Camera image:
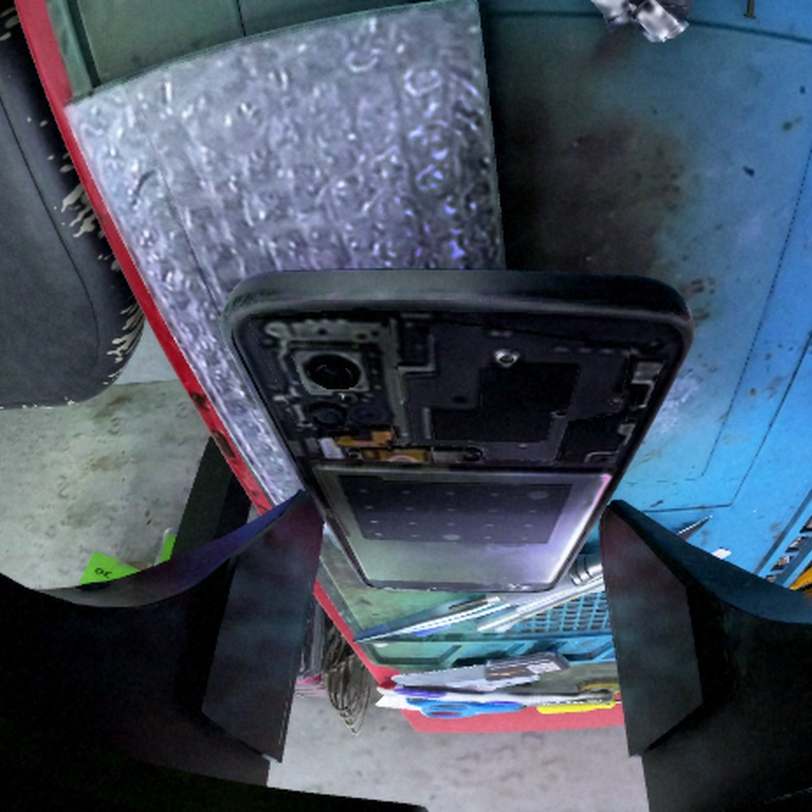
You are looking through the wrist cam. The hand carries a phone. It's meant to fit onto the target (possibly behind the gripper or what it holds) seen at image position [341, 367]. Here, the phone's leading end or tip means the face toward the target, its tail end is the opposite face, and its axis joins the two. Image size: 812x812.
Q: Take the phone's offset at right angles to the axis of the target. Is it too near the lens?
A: No

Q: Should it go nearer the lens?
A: Yes

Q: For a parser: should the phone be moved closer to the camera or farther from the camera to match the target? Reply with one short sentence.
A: It should be moved closer to the camera.

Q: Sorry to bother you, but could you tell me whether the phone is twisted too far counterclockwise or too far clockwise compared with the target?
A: Clockwise

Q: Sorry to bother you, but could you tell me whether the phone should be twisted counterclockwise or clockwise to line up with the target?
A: Counterclockwise

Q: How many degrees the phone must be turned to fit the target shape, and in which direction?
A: 7° counterclockwise

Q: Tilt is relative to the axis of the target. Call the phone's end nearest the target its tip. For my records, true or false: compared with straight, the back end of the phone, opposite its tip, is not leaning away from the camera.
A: False

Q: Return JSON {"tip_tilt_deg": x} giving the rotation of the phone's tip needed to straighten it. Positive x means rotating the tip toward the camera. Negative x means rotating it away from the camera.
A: {"tip_tilt_deg": -10}

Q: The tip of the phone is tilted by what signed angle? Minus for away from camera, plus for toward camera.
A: +10°

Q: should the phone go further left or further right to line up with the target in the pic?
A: further left
